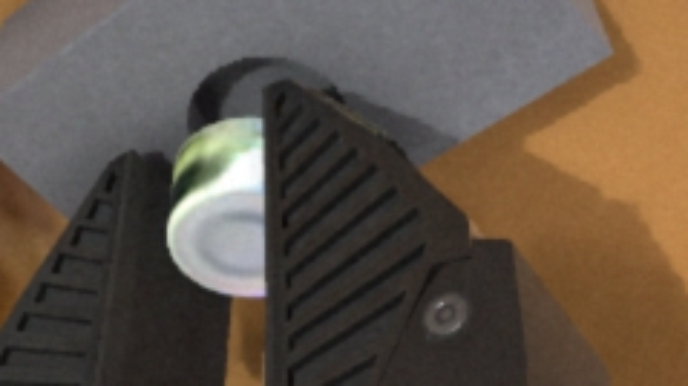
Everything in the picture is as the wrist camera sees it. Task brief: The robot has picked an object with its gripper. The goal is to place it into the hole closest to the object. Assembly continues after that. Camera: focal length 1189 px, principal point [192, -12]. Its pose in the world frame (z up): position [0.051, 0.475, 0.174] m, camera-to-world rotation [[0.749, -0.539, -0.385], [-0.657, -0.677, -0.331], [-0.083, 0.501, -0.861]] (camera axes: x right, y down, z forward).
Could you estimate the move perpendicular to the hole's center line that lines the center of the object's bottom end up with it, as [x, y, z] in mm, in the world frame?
[5.7, 3.5, 0.0]

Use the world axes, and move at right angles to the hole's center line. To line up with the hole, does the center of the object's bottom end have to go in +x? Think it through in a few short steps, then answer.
Move right ≈ 1.9 mm, along [0.74, -0.67, 0.00]
Move away from the camera ≈ -6.4 mm, along [-0.67, -0.74, 0.00]
x: 1.9 × 0.74 + -6.4 × -0.67 = 5.7 mm
Answer: Yes

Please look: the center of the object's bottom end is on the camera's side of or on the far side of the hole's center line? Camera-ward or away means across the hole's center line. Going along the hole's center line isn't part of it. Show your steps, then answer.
Leading end at [252, 169], hole at [267, 123]
Gap along the axis ≈ 2.9 mm
Pushed straight in, it lands at [252, 157]
Its miss has a component of 34.2 px away from the camera
Scale that way ≈ 5.35 px/mm
Offset = 34.2 / 5.35 = 6.4 mm
Answer: Far side

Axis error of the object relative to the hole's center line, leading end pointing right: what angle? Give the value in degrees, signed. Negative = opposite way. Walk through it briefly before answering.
Leading end at [252, 169]
10 mm back along its center line: [250, 219]
If it were straight, that would be at [249, 214]
The difference has a component of 0.9 px right
At about 7.06 px/mm, that's 0.9 / 7.06 = 0.1 mm
Its tail end leans asin(0.1 / 10) = 1° that way, so its leading end points left
Answer: -1

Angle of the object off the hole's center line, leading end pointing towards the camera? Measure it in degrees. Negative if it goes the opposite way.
6

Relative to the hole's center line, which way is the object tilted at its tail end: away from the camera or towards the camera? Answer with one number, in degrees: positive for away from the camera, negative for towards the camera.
6

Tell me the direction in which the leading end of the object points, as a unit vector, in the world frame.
[0.06, 0.09, -0.99]
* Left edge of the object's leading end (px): [174, 165]
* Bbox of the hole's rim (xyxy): [186, 56, 348, 187]
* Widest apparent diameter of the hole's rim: 162 px
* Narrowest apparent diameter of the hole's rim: 130 px
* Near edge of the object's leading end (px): [255, 111]
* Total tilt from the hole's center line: 6 degrees
